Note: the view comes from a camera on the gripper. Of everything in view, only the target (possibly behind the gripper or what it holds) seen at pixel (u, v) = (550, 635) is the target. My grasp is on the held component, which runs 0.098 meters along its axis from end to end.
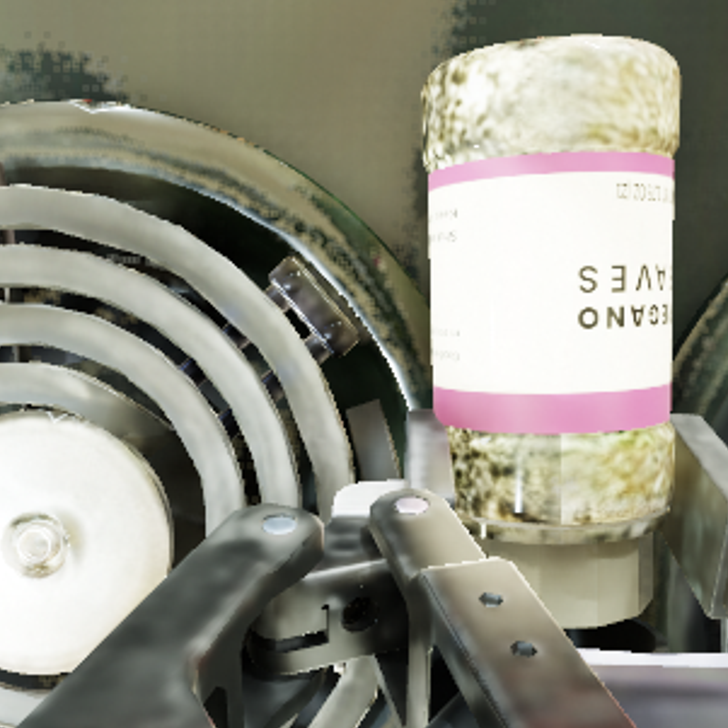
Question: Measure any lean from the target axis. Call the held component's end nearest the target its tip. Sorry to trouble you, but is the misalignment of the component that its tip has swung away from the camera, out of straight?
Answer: Yes
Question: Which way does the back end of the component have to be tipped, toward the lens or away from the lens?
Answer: Away from the lens
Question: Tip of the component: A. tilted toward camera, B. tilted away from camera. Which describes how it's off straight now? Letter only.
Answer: B
